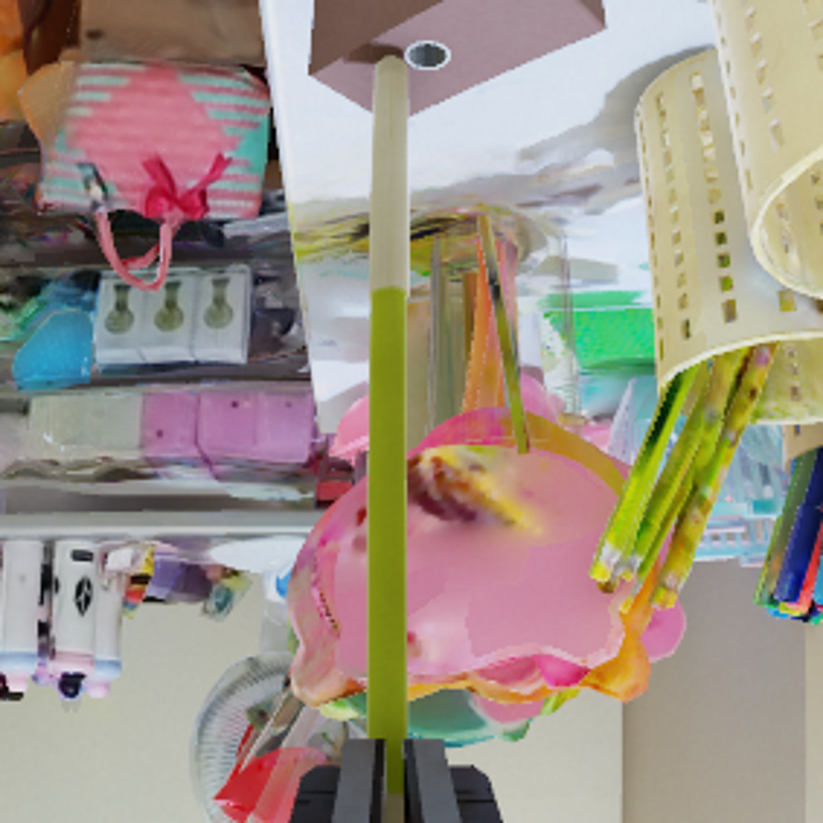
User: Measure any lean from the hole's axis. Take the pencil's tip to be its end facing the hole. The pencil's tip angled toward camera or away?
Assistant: away
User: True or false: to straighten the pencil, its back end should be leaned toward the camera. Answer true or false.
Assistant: false
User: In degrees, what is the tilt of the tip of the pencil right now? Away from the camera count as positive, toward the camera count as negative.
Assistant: +4°
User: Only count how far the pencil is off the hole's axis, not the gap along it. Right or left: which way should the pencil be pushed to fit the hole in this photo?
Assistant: It should be pushed to the right.
